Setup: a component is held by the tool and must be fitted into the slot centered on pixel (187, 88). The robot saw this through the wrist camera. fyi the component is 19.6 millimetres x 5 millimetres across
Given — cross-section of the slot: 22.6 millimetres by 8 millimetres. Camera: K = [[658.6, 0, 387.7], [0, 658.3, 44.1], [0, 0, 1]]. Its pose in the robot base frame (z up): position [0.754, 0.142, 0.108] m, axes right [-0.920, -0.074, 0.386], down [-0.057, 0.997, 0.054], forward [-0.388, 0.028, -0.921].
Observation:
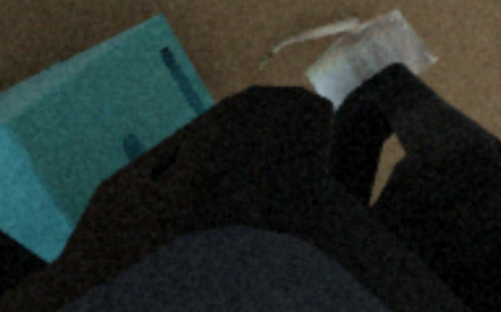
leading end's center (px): [320, 96]
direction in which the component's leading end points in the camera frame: [-0.85, 0.52, 0.01]
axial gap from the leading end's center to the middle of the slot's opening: 30.2 mm
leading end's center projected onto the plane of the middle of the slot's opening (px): [203, 152]
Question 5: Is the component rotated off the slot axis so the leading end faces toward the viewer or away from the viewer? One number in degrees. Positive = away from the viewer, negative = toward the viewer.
-2
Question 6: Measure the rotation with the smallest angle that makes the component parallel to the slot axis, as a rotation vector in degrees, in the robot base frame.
[-3, 2, -4]
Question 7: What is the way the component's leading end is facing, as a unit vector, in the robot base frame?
[0.75, 0.58, -0.31]
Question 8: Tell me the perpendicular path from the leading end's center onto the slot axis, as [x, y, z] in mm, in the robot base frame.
[3.3, -13.4, -11.4]
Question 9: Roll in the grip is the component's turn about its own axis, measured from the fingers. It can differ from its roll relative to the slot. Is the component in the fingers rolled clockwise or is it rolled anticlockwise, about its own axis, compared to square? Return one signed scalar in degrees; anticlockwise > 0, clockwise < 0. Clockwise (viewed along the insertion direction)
-7
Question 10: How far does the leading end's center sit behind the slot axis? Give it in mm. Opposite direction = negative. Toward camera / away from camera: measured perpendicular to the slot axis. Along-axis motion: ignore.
-9.3
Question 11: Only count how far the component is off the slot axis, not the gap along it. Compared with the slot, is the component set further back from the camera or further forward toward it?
Further forward
